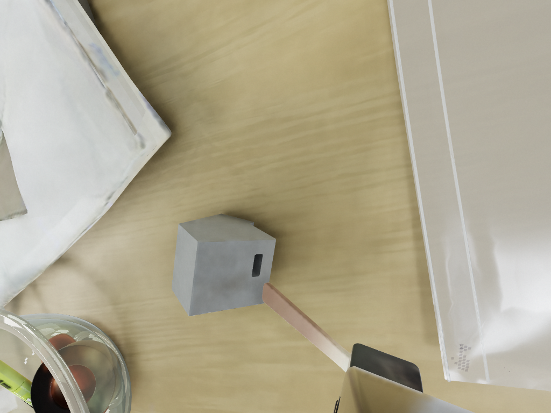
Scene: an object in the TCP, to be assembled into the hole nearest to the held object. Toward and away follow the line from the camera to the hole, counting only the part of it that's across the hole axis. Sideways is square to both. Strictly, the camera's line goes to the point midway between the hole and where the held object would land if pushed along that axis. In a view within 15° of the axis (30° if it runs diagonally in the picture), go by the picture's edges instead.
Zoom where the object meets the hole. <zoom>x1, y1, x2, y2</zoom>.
<zoom>220, 230, 320, 330</zoom>
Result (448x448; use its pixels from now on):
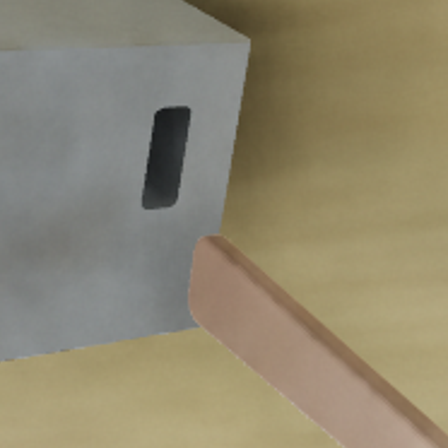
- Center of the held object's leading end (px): (198, 269)
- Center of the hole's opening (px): (166, 158)
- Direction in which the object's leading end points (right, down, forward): [-0.54, -0.23, 0.81]
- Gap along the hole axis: 14.7 mm
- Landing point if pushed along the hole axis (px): (141, 220)
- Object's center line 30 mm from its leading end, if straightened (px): (343, 394)
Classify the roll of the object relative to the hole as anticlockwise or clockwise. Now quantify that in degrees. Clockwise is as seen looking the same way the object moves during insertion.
Anticlockwise, 2°
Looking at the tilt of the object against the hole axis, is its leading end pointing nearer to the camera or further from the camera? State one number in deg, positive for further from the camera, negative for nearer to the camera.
0
